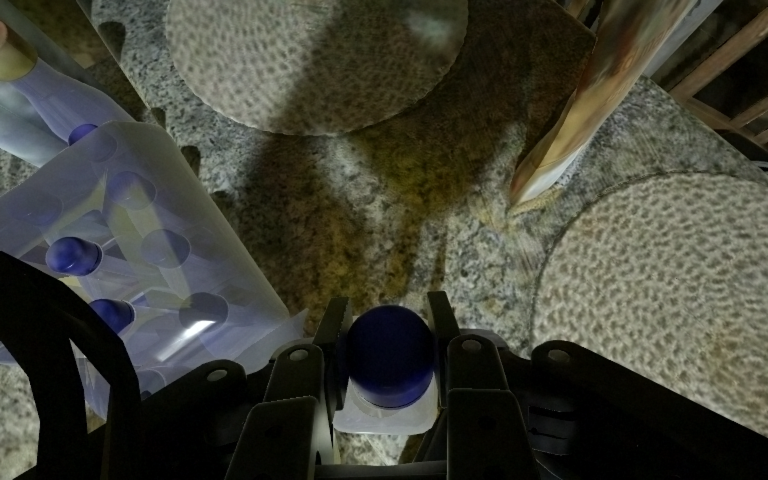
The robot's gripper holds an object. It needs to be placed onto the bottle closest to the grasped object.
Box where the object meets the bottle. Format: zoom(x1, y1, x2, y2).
zoom(270, 260, 480, 470)
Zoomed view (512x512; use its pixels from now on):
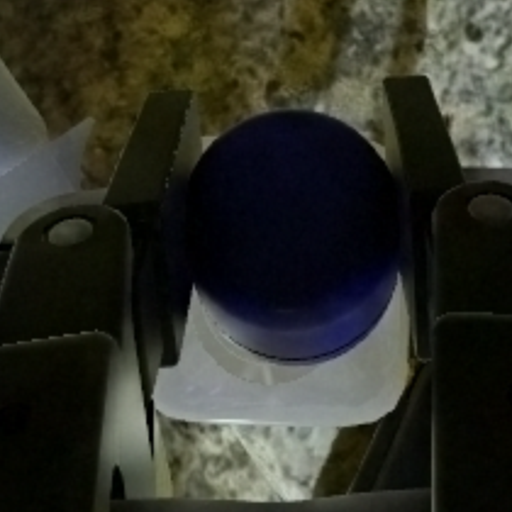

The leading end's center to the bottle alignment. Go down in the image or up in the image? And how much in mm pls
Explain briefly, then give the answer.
Leading end at (296, 254), bottle at (269, 295)
Gap along the axis ≈ 13.0 mm
Pushed straight on, it lands at (295, 248)
Its miss has a component of 47.2 px up in the image
Scale that way ≈ 6.5 px/mm
Offset = 47.2 / 6.5 = 7.3 mm
Answer: down, 7.3 mm

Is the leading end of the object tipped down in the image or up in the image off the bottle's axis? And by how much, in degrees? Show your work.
Leading end at (296, 254)
20 mm back along its center line: (286, 201)
If it were straight, that would be at (299, 266)
The difference has a component of 64.0 px up in the image
At about 8.18 px/mm, that's 64.0 / 8.18 = 7.8 mm
Its rear end leans asin(7.8 / 20) = 23° that way, so its leading end points down in the image
Answer: down, 23 degrees

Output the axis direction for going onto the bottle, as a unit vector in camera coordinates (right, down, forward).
[0.00, 0.29, 0.96]

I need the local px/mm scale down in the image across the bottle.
6.6

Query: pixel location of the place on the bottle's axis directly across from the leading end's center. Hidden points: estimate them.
(267, 306)
